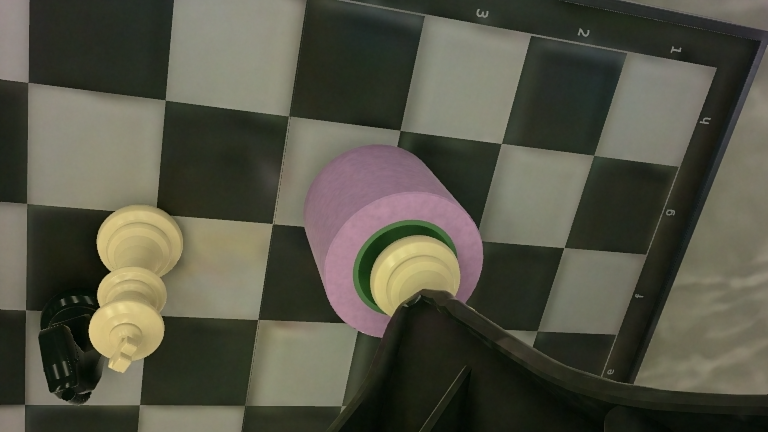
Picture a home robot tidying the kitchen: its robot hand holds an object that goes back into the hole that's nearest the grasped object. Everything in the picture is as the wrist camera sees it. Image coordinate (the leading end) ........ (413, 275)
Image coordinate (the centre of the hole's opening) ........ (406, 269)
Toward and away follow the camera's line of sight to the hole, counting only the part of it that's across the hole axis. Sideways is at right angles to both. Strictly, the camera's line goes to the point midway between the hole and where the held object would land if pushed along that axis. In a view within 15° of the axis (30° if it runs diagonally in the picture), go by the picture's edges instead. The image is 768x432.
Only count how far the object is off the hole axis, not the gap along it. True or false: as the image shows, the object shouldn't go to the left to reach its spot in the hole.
False
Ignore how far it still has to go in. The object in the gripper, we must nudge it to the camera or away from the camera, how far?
To the camera, 2 mm.
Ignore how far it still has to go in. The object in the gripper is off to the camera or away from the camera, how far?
Away from the camera, 2 mm.
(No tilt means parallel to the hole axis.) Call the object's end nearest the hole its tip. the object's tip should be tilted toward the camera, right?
yes
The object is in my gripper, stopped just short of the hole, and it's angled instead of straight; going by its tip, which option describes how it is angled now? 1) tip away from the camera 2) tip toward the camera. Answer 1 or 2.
1
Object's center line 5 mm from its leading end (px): (418, 283)
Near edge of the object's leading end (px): (393, 240)
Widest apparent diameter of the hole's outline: 98 px
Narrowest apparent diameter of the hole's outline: 82 px
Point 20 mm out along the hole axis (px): (427, 306)
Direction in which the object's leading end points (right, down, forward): [-0.22, -0.36, 0.91]
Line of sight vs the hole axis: 33°
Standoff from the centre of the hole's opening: 1 mm
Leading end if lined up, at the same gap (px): (407, 271)
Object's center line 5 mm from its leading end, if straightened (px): (418, 284)
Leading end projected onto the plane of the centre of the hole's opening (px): (412, 273)
